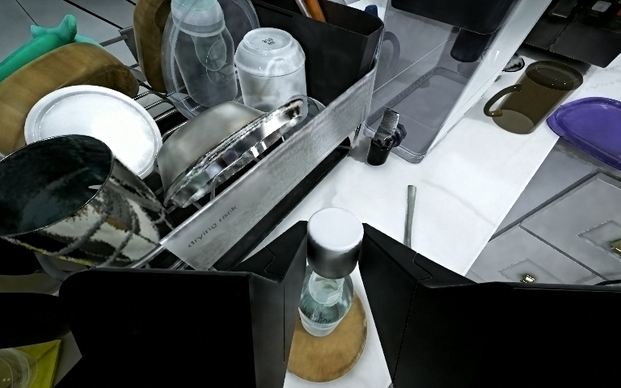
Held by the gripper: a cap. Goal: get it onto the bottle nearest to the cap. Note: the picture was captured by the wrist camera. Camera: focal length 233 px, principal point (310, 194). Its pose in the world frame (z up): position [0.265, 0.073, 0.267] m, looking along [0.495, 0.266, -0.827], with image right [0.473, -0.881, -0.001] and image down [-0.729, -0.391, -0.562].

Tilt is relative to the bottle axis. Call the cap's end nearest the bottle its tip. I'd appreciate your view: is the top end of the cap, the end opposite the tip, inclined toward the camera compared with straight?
No
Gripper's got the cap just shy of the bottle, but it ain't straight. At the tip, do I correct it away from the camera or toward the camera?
Away
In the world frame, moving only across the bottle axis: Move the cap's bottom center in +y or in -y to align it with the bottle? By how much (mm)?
-y, 1.3 mm
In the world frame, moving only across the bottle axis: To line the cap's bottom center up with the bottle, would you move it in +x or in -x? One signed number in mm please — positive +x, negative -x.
-4.6
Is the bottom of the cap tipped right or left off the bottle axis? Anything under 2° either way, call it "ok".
right
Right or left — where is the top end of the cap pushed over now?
It is pushed over to the left.
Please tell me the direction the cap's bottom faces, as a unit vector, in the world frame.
[-0.22, -0.11, -0.97]
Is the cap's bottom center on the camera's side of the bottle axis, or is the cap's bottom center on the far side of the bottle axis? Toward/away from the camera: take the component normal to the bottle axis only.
far side
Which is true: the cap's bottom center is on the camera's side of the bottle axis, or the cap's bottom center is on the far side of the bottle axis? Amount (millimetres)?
far side, 4.8 mm
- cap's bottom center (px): (331, 256)
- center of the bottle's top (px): (327, 278)
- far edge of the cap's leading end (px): (336, 236)
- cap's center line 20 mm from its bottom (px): (335, 227)
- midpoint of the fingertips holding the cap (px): (327, 232)
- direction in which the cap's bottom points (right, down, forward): [0.00, 0.75, 0.67]
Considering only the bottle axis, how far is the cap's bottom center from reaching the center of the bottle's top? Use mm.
Hard to tell when looking along the axis: roughly 9 to 23 mm. A side view would settle it.
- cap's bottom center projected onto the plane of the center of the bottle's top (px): (328, 269)
